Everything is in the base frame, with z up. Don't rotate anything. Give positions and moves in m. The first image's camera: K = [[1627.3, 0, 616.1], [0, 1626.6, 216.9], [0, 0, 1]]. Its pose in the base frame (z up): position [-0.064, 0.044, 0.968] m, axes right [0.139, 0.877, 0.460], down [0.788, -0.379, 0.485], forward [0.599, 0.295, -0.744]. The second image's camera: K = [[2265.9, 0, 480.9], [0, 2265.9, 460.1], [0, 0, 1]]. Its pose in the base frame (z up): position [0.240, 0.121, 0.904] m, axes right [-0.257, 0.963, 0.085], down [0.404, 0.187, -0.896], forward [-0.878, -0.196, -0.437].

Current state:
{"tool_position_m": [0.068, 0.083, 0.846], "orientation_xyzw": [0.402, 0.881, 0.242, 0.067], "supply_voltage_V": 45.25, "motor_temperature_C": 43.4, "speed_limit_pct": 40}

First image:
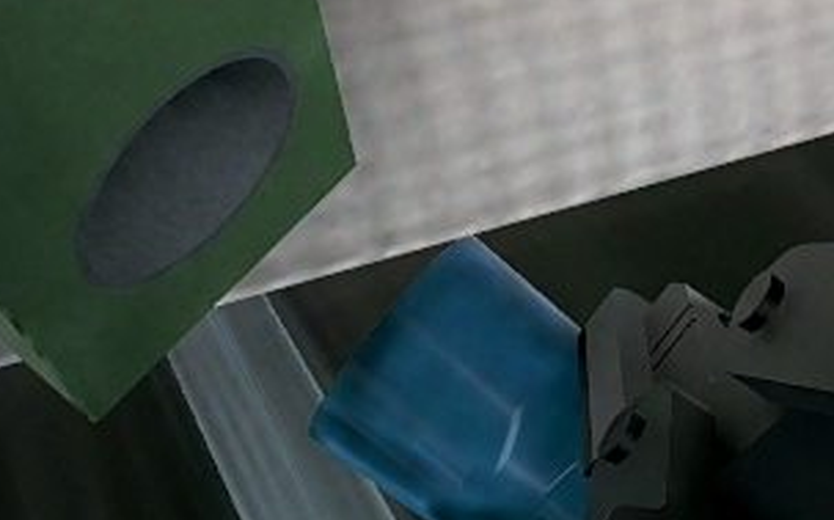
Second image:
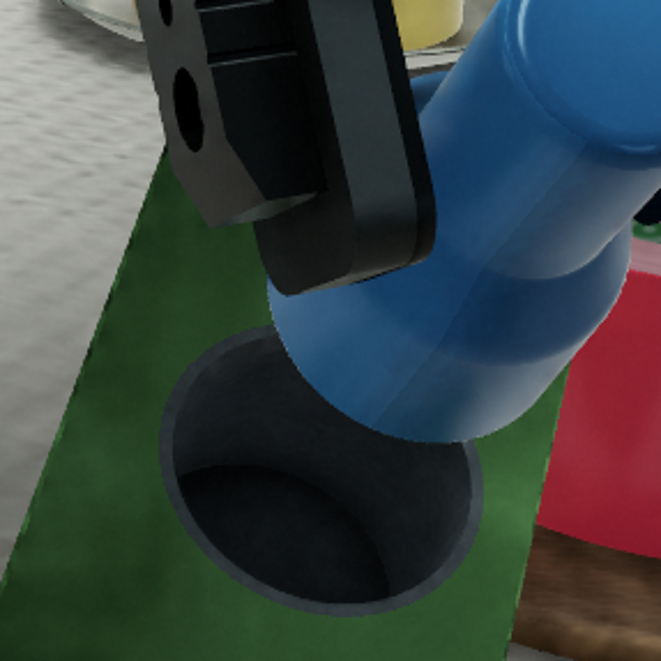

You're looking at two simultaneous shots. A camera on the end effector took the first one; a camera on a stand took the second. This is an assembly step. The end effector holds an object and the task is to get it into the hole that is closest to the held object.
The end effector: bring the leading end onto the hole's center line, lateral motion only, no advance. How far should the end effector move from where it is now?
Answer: [0.000, 0.000, 0.000]
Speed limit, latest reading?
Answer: 40%
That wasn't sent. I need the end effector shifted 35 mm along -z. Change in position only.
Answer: [0.000, 0.000, -0.035]
